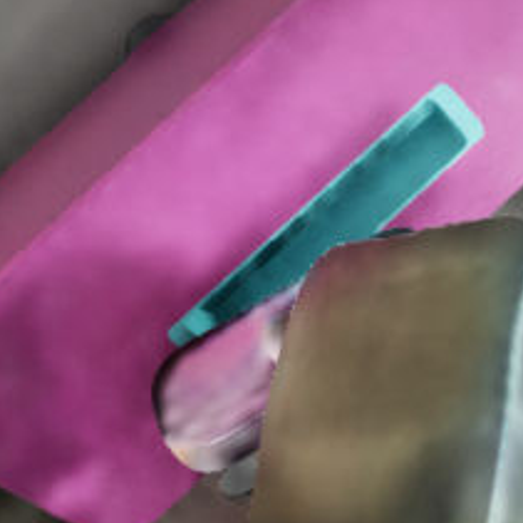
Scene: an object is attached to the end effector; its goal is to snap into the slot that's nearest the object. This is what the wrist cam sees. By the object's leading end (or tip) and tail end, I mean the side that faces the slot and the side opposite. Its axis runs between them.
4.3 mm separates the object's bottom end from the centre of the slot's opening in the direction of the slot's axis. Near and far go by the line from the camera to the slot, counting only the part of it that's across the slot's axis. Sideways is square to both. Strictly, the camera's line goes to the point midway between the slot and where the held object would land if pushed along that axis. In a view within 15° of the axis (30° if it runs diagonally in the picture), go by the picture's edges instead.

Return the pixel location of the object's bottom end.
(285, 301)
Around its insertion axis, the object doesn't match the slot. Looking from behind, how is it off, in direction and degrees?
Clockwise by 12°
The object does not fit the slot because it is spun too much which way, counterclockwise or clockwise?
clockwise
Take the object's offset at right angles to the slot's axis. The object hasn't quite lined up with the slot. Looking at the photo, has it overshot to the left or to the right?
It has overshot to the left.
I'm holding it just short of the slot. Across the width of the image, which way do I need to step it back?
To the right.
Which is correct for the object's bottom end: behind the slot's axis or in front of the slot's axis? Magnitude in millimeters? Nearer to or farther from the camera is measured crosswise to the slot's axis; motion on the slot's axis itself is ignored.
0.3 mm behind
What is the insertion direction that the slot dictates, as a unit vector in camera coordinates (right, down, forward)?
[-0.41, -0.45, 0.79]
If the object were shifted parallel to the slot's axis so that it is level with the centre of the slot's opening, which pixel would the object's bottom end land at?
(269, 273)
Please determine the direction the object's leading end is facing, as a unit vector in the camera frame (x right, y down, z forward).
[-0.34, -0.49, 0.80]
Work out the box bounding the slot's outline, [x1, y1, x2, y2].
[181, 95, 471, 360]
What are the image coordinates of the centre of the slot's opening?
(329, 230)
